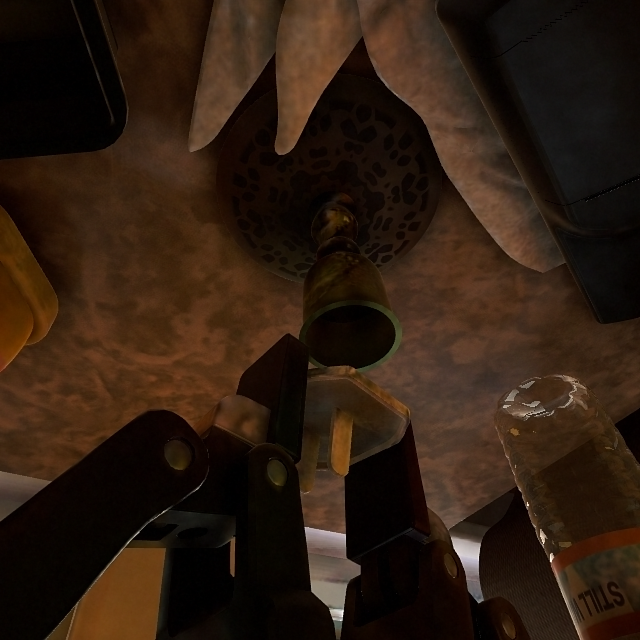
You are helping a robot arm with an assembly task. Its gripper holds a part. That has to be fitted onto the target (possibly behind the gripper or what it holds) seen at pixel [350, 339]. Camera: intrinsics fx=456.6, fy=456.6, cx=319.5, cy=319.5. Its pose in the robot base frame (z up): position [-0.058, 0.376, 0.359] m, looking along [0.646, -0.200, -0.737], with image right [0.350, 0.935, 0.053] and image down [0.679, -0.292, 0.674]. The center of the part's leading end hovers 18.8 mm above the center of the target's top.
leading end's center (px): [326, 418]
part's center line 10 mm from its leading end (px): [322, 450]
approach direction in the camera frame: [-0.05, -0.67, 0.74]
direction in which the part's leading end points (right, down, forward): [0.11, -0.66, 0.75]
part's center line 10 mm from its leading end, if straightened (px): [329, 451]
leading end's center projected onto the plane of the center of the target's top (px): [322, 366]

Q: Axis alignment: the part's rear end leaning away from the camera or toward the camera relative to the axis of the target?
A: toward

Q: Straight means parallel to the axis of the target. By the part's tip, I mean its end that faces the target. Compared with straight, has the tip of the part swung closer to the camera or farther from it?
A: farther

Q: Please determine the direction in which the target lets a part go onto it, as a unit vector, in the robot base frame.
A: [0.00, 0.00, -1.00]

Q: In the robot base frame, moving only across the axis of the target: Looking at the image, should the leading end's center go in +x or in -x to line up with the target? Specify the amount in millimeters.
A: 7.4 mm -x

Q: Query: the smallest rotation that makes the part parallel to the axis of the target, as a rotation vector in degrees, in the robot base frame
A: [-9, 4, 0]

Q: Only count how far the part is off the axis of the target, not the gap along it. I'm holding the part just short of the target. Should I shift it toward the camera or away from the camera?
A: I should shift it toward the camera.

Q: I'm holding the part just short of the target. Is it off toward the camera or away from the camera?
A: It's off away from the camera.

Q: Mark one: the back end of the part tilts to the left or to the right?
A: left

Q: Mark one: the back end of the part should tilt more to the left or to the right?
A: right
